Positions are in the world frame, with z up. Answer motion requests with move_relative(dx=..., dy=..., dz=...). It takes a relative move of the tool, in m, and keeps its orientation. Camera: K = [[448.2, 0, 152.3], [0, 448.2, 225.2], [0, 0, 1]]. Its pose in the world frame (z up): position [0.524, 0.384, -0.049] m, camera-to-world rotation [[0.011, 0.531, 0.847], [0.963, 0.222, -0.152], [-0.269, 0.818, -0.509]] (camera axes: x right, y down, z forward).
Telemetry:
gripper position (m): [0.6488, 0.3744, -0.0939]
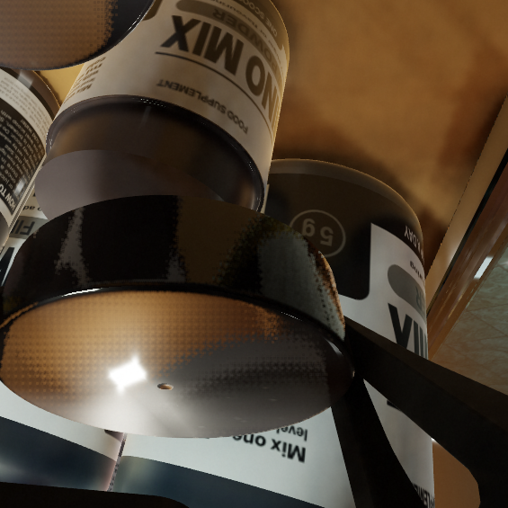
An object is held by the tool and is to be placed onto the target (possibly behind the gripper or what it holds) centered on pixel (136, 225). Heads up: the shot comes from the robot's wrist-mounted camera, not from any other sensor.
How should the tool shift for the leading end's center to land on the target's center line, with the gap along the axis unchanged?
move_relative(dx=0.0229, dy=-0.0223, dz=0.0000)
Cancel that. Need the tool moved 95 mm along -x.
move_relative(dx=-0.0950, dy=0.0000, dz=0.0000)
